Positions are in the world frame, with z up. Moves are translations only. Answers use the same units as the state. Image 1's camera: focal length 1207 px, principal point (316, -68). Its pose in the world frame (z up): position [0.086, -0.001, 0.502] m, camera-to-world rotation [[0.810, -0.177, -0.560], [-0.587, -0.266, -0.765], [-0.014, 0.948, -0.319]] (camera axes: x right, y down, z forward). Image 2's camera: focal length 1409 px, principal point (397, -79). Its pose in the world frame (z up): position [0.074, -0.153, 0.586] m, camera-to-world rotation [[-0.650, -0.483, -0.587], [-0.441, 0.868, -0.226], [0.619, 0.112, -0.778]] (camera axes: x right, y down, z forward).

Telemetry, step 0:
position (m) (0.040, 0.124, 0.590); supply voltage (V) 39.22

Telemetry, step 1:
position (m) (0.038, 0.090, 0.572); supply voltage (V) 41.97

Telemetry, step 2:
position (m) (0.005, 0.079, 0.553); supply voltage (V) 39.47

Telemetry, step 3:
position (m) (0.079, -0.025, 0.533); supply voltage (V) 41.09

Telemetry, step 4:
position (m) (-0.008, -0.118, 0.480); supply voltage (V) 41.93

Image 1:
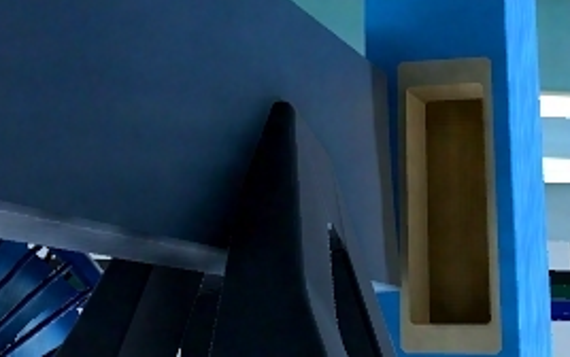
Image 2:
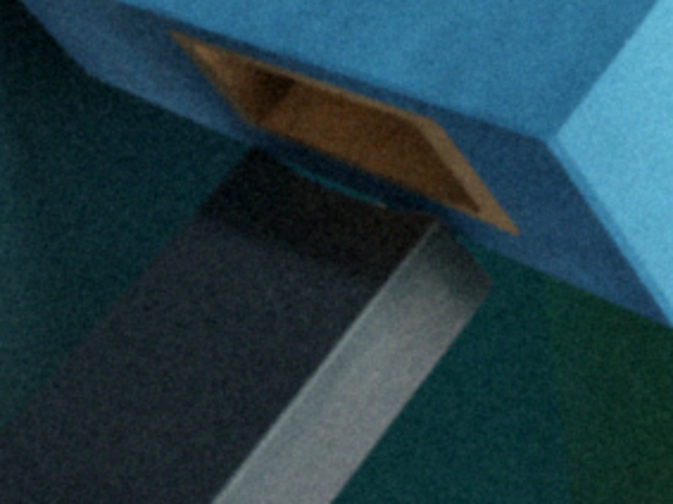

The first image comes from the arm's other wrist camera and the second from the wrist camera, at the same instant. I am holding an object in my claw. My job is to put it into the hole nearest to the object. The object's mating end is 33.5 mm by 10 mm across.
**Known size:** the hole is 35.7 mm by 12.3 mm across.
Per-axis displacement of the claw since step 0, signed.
(-0.048, -0.242, -0.110)

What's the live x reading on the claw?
-0.008 m
